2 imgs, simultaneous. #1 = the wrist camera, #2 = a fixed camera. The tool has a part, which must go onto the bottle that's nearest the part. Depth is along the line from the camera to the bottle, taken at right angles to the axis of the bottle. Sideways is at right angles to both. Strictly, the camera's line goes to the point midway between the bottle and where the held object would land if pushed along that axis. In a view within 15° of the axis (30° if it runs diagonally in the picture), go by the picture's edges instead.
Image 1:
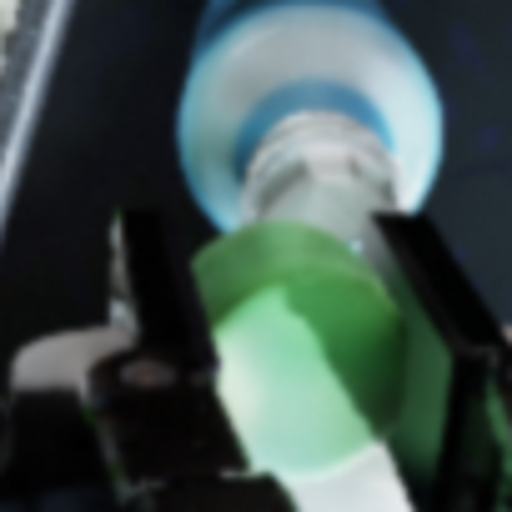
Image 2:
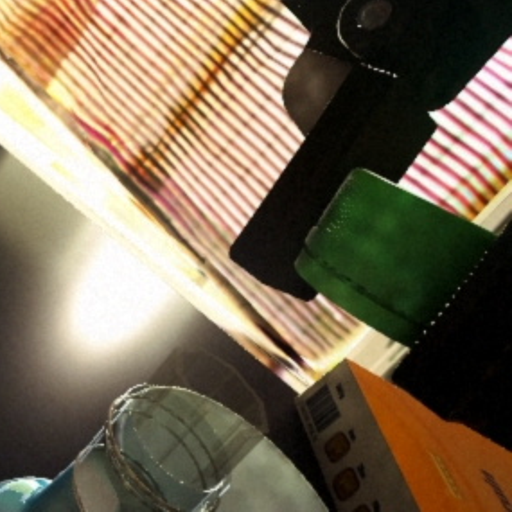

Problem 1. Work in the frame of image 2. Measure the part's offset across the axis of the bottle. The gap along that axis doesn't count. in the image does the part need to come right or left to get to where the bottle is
left
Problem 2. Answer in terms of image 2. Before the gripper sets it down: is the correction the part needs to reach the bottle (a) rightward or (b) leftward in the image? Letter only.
b
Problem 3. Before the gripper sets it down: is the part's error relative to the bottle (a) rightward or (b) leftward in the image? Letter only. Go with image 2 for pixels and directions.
a
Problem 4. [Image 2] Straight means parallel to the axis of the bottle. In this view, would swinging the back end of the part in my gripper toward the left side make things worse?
Yes
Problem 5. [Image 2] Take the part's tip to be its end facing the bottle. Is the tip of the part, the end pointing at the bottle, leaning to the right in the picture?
Yes
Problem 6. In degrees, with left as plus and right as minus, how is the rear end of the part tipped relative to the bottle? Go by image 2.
+9°
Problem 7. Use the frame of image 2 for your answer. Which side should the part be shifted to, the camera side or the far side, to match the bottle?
The far side, 2.3 mm.
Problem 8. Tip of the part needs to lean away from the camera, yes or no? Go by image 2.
Yes
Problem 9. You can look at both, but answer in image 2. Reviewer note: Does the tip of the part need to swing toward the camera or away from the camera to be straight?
The tip needs to swing 4° away from the camera.
